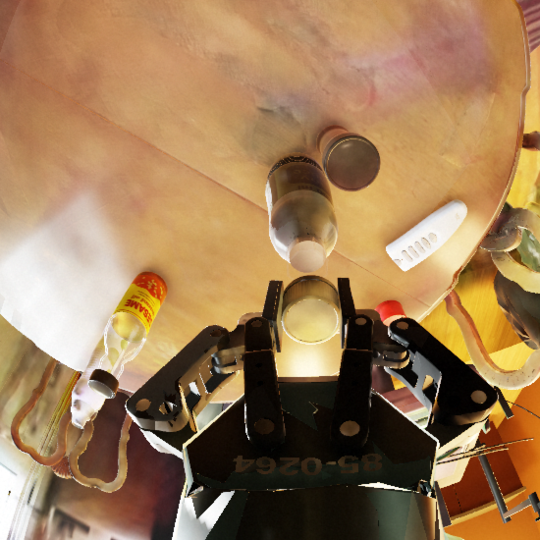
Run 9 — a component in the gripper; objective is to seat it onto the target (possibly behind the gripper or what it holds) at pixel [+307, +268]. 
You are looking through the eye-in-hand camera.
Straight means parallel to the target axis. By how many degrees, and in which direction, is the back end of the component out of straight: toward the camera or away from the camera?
7°, toward the camera
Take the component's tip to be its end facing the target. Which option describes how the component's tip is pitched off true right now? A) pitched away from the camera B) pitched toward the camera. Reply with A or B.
A
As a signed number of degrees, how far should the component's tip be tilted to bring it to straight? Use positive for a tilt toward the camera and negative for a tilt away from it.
+7°
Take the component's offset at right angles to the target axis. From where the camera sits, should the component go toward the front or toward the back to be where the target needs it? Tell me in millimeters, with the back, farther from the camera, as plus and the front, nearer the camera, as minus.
-7 mm
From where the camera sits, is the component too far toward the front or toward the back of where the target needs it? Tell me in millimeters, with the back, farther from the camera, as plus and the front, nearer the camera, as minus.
+7 mm
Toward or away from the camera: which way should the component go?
Toward the camera
